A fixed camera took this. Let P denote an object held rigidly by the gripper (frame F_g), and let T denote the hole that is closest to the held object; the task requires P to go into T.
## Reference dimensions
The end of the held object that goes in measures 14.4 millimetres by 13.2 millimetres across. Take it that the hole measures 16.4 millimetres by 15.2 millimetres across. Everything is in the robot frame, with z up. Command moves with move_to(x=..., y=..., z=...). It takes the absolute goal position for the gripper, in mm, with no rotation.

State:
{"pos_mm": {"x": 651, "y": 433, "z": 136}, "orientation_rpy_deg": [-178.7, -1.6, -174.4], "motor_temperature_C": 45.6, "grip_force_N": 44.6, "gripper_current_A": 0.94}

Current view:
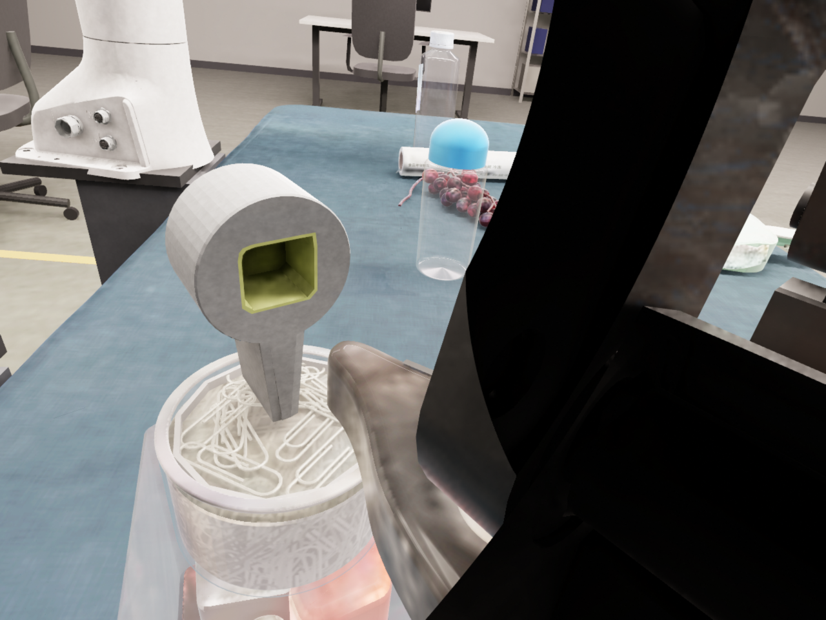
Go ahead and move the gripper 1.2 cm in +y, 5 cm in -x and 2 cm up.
move_to(x=601, y=445, z=156)
